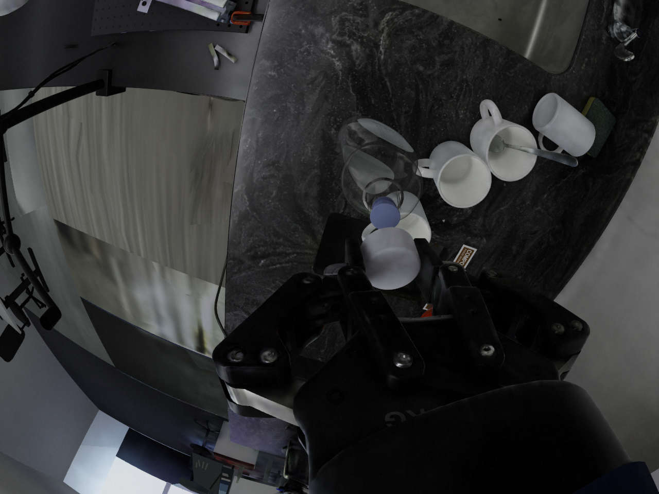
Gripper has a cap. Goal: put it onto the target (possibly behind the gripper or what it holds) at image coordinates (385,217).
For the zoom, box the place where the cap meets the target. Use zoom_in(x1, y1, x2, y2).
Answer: zoom_in(330, 170, 450, 290)
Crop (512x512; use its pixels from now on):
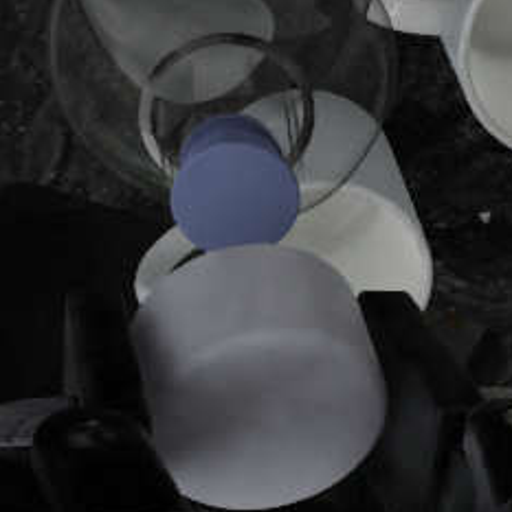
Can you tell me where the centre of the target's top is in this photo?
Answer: (235, 202)
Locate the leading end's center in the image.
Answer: (244, 338)
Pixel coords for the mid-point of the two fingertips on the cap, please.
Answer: (243, 352)
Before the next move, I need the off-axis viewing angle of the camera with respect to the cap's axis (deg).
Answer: 42
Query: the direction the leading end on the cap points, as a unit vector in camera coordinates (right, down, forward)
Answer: [-0.02, -0.64, 0.77]
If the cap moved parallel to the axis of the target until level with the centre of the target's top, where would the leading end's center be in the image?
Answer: (237, 212)
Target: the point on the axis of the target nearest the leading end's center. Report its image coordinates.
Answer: (242, 327)
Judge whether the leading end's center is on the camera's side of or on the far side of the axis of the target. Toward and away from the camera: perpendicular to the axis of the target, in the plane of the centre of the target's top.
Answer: Far side
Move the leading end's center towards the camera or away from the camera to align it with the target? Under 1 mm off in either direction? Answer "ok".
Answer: Towards
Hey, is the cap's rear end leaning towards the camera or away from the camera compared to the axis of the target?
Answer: Away
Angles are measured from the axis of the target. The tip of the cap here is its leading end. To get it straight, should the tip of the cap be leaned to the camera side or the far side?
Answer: Lean it 7° to the far side.
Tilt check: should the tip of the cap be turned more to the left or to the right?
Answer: right
